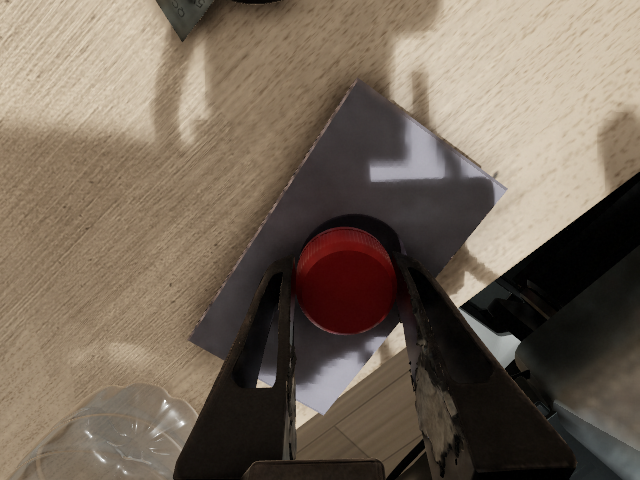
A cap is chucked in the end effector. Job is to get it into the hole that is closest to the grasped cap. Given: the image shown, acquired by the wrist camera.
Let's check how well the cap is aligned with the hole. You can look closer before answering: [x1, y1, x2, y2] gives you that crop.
[240, 150, 450, 360]
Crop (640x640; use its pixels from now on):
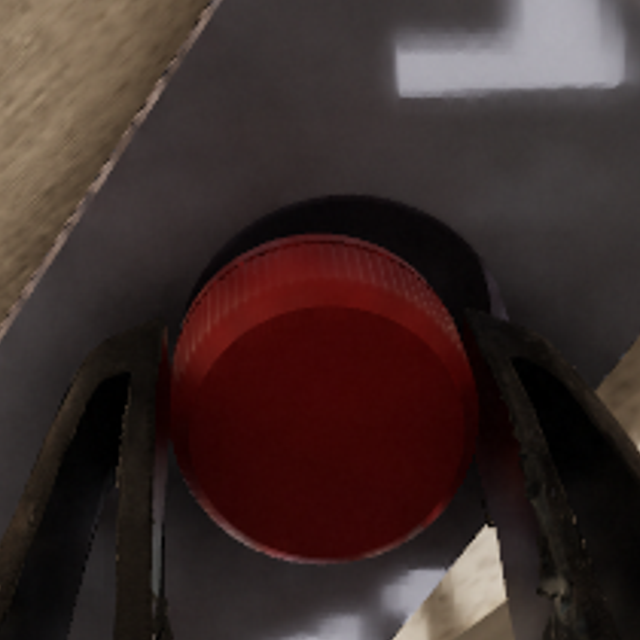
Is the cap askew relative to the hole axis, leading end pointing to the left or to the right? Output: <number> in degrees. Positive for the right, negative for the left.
0
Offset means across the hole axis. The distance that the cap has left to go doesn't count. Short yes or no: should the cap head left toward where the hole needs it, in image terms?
No
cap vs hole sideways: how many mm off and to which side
3.3 mm, left
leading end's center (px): (315, 369)
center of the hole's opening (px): (344, 356)
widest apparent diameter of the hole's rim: 333 px
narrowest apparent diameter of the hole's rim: 310 px
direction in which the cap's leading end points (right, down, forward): [0.00, -0.29, 0.96]
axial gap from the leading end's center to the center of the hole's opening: 1.5 mm
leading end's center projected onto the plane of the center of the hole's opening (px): (315, 364)
